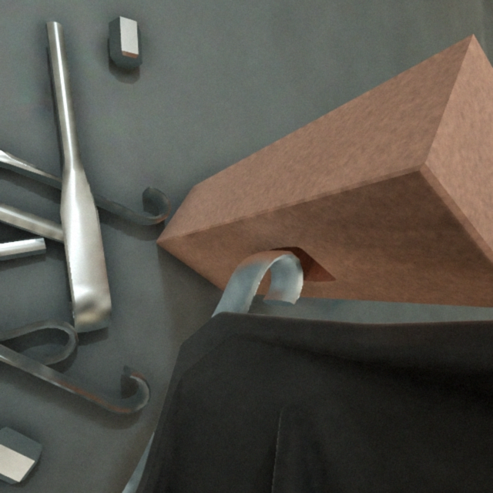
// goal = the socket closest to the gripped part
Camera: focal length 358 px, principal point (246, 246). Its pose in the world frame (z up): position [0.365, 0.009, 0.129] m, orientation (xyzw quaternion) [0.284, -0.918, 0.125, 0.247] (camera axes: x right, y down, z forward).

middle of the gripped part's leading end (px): (281, 255)
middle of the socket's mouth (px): (301, 265)
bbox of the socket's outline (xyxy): [265, 245, 339, 281]
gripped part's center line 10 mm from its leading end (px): (263, 292)
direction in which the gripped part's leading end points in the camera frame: [0.44, -0.81, 0.39]
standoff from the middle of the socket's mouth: 2.1 mm
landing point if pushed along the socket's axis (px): (285, 247)
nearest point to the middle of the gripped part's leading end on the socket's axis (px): (297, 272)
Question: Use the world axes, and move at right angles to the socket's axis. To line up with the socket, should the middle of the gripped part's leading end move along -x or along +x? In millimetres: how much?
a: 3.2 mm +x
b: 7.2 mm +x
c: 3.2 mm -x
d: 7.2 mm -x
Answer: d
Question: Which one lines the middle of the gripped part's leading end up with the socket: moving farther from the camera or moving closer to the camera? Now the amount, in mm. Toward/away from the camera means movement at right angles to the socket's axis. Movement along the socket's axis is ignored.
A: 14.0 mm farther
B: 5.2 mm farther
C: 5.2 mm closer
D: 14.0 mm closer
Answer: B
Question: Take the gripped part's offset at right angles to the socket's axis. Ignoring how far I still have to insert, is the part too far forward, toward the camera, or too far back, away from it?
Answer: It's too far forward.
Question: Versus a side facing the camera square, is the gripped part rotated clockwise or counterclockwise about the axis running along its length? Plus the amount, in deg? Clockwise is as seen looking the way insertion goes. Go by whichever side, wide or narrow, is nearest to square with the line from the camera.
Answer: clockwise, 35 degrees
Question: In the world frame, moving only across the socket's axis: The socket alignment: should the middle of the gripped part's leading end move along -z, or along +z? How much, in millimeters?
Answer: -z, 1.7 mm
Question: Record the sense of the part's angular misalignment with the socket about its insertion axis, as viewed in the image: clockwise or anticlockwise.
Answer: clockwise
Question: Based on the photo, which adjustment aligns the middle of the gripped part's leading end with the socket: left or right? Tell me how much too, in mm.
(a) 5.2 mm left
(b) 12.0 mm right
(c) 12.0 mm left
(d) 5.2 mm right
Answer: d
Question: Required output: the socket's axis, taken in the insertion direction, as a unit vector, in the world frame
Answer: [0.01, -1.00, 0.00]
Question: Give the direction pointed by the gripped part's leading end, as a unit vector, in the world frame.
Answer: [0.01, -1.00, -0.03]
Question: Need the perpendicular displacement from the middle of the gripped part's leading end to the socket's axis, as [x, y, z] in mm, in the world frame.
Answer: [-7.2, -0.1, -1.7]
